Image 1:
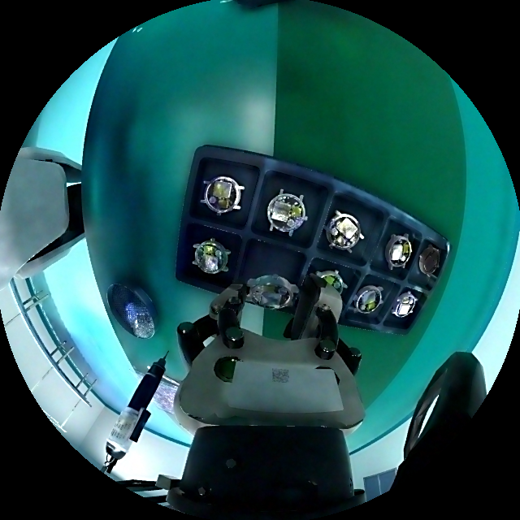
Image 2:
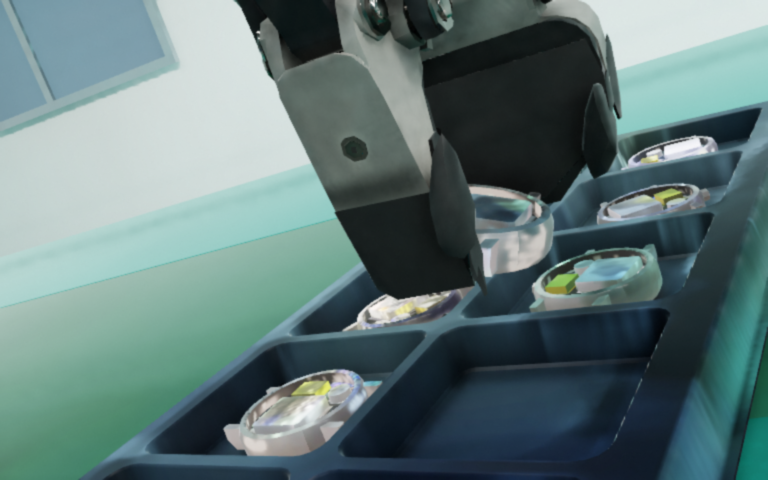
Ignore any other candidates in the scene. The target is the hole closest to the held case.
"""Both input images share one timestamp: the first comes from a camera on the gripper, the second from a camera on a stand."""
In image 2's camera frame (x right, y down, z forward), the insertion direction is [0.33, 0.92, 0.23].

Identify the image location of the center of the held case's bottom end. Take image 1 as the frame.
(271,288)
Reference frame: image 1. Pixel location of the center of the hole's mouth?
(270,274)
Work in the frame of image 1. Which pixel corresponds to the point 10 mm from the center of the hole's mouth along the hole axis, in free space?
(269,278)
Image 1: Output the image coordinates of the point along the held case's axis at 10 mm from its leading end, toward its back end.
(271,297)
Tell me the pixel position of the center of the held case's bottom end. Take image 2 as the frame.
(466,247)
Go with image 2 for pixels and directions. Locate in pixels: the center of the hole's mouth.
(507,378)
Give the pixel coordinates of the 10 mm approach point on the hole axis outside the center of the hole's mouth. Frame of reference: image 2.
(494,340)
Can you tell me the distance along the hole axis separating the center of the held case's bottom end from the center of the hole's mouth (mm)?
32 mm
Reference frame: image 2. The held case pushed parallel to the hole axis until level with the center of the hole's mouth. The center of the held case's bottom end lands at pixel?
(508,372)
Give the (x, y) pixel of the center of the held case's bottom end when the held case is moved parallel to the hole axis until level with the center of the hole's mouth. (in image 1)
(272,273)
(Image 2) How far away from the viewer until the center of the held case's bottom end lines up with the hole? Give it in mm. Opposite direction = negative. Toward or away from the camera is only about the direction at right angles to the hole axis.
-3
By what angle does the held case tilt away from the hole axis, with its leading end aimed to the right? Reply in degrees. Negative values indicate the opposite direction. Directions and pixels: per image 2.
-20
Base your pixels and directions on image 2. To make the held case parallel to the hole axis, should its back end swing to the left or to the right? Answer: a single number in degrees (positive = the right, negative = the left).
-20
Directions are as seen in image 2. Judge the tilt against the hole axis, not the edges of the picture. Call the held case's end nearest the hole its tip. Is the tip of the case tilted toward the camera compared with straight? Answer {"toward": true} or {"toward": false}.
{"toward": false}
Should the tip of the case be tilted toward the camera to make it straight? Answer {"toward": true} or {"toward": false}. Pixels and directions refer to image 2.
{"toward": true}
